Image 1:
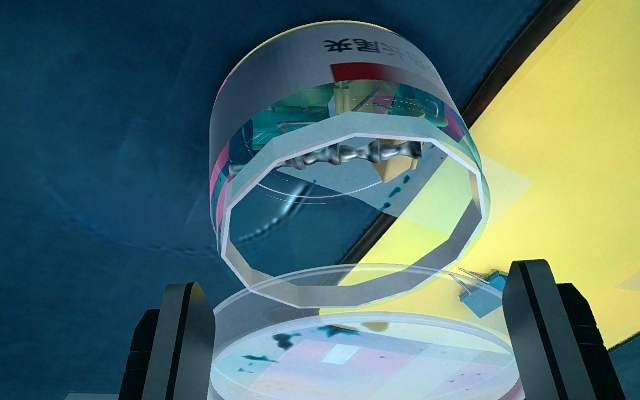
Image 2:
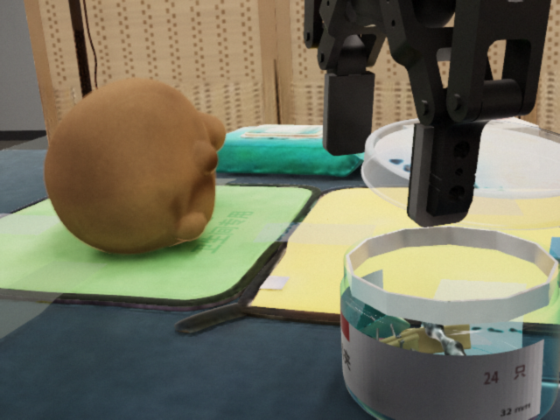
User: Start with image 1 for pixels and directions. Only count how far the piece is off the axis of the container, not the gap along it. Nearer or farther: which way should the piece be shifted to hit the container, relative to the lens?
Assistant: Nearer
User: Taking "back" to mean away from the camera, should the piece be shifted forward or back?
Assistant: forward
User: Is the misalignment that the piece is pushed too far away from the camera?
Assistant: Yes
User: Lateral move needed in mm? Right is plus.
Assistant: 7.1 mm
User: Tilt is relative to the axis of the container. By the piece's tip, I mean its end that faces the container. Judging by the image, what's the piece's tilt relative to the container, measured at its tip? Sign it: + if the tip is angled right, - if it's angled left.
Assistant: 9°
